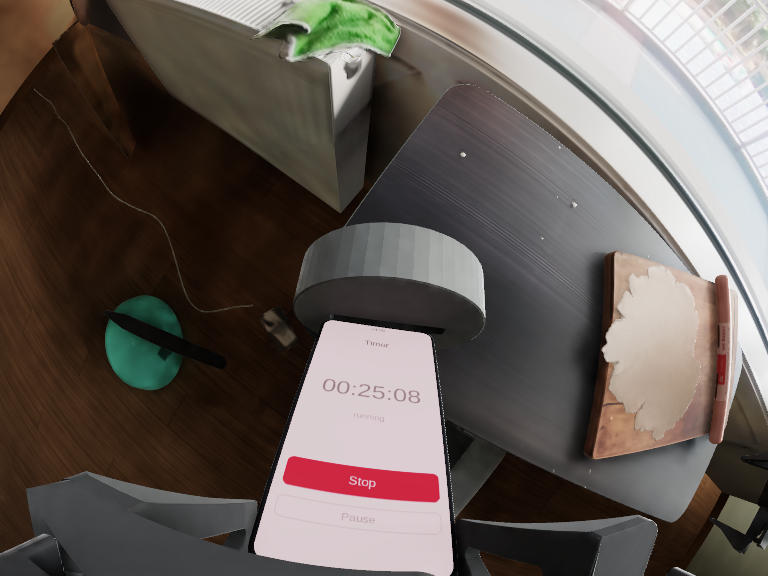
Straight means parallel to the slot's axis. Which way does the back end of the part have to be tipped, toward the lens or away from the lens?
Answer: Away from the lens
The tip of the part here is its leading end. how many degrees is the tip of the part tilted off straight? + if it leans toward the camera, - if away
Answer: -35.3°
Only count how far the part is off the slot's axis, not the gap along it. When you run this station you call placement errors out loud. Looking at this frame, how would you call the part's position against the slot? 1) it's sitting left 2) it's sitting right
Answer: 1
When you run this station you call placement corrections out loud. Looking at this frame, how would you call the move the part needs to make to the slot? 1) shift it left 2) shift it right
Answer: 2
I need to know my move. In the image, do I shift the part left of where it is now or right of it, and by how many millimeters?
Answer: Right of it, 7 mm
